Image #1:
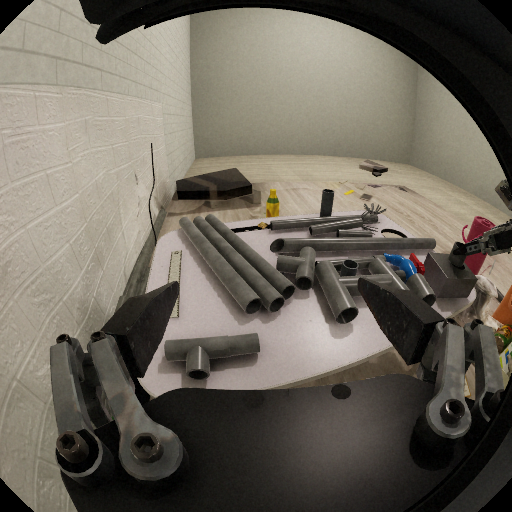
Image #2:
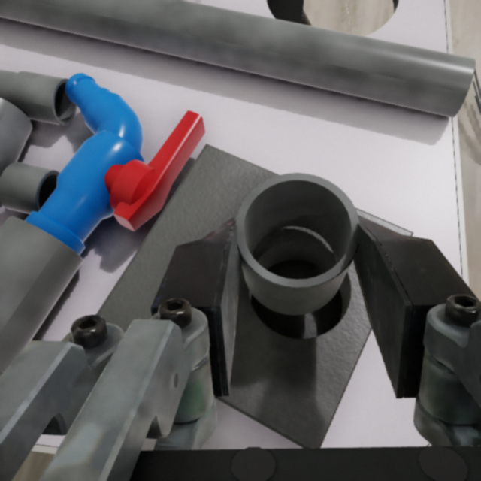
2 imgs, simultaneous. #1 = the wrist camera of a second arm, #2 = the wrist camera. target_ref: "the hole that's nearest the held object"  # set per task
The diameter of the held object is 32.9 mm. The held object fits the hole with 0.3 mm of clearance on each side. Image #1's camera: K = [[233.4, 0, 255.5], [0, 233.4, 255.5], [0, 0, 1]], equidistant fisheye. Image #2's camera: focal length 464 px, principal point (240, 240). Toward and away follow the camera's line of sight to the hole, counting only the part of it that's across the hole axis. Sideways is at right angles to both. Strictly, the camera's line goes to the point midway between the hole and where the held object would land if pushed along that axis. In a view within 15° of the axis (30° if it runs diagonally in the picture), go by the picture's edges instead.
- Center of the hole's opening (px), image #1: (457, 264)
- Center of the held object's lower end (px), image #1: (455, 261)
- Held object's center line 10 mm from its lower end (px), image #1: (457, 256)
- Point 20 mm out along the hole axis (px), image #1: (461, 255)
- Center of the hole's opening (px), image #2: (299, 287)
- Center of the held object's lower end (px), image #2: (292, 265)
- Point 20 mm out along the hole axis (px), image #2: (303, 268)
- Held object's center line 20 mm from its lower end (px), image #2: (295, 244)
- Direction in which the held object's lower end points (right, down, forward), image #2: [0.07, 0.35, 0.93]
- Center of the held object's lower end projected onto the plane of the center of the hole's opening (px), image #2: (292, 268)
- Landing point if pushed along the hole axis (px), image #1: (454, 262)
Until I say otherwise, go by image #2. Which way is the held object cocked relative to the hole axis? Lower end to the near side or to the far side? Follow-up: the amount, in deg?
1° to the far side
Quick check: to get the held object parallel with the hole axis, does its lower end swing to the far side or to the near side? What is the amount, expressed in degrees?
1° to the near side
